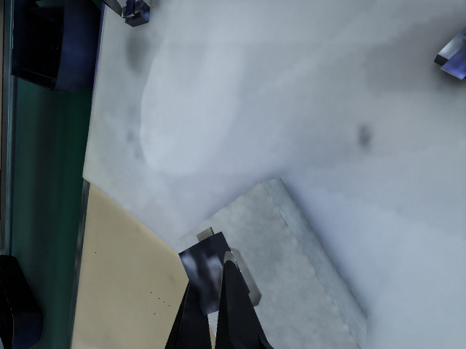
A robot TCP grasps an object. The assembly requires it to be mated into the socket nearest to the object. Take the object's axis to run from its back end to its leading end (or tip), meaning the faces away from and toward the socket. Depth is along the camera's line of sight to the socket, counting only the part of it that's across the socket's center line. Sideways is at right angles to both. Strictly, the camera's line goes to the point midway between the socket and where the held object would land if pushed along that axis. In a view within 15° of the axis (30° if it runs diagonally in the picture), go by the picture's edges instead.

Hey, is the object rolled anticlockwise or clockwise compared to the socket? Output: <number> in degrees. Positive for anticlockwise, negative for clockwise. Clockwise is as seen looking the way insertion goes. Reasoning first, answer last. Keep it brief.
Across its leading end, its midline runs from [218, 253] to [229, 277]
Matched to the socket, that would run from [217, 253] to [229, 276]
So it's rolled about 2° clockwise
So: -2

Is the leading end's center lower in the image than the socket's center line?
no

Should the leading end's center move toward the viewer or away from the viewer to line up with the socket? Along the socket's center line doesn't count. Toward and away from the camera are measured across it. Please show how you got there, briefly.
Leading end at [223, 264], socket at [237, 277]
Gap along the axis ≈ 30.8 mm
Pushed straight in, it lands at [255, 243]
Its miss has a component of 34.3 px toward the viewer
Scale that way ≈ 1.39 px/mm
Offset = 34.3 / 1.39 = 24.7 mm
So: away

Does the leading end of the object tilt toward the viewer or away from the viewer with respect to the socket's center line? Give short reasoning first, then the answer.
Leading end at [223, 264]
10 mm back along its center line: [210, 274]
If it were straight, that would be at [209, 274]
The difference has a component of 1.0 px toward the viewer
At about 1.8 px/mm, that's 1.0 / 1.8 = 0.6 mm
Its back end leans asin(0.6 / 10) = 3° that way, so its leading end points away from the viewer
So: away

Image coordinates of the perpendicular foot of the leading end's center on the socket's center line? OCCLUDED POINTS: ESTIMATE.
[202, 305]

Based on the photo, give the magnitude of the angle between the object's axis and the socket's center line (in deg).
3
